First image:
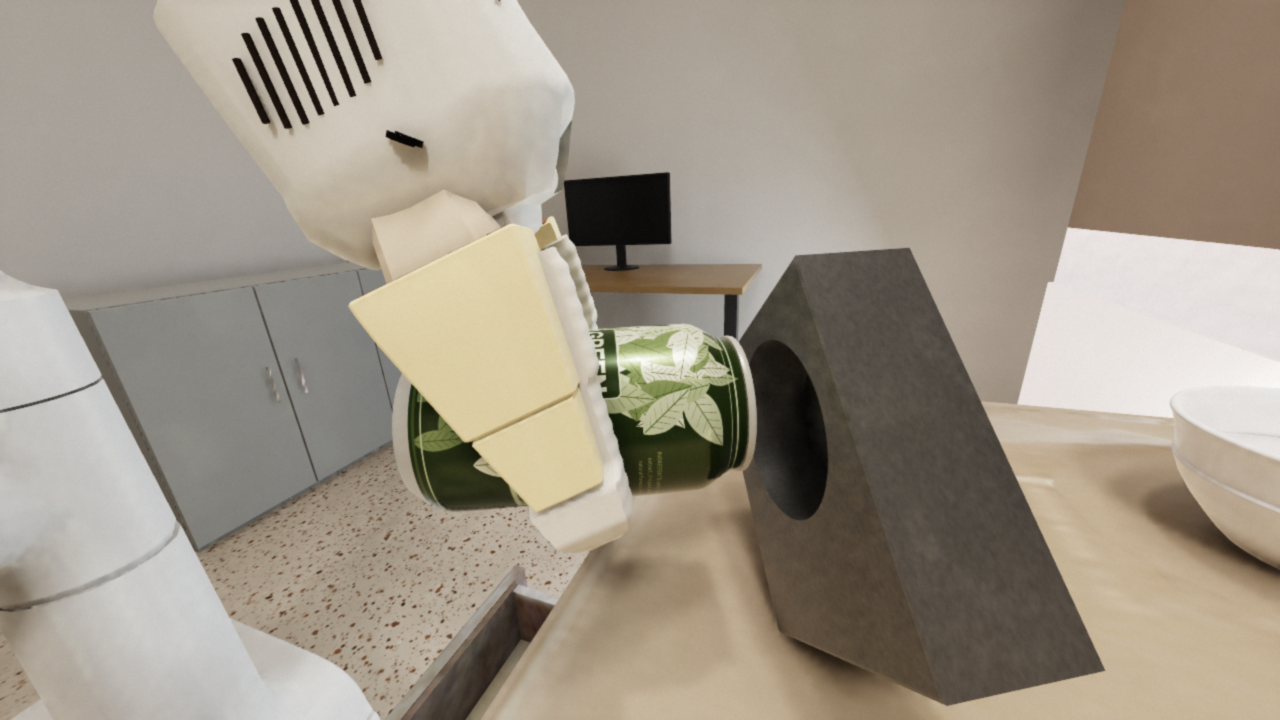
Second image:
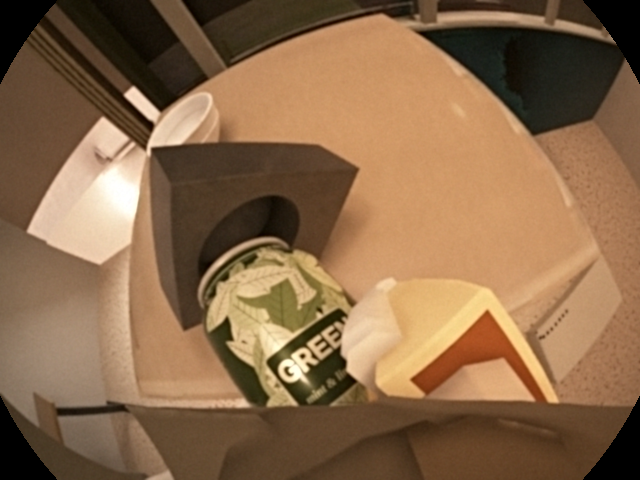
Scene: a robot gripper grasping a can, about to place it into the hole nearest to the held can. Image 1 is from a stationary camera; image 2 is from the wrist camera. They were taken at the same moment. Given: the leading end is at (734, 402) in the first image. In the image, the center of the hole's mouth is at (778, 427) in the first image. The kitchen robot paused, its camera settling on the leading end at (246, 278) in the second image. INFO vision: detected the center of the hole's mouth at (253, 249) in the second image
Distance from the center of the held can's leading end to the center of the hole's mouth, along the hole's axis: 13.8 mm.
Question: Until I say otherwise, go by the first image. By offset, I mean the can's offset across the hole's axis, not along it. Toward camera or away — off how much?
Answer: 7.1 mm away from the camera.
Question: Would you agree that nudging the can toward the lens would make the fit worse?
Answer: No
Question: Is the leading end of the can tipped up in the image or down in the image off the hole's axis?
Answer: down
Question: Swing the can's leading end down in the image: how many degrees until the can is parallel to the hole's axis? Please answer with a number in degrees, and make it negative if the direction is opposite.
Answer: -2.2
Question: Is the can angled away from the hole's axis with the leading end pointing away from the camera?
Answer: no
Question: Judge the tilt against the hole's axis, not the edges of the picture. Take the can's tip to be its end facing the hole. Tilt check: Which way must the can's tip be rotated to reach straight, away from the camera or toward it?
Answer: The tip must be rotated 2.6° away from the camera.
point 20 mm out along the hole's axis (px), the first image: (729, 433)
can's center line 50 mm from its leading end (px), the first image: (611, 411)
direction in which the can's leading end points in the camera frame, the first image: [0.99, -0.06, 0.08]
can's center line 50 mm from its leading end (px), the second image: (306, 356)
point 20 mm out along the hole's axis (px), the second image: (274, 272)
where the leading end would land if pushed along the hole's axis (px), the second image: (232, 261)
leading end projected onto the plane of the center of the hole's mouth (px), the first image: (766, 398)
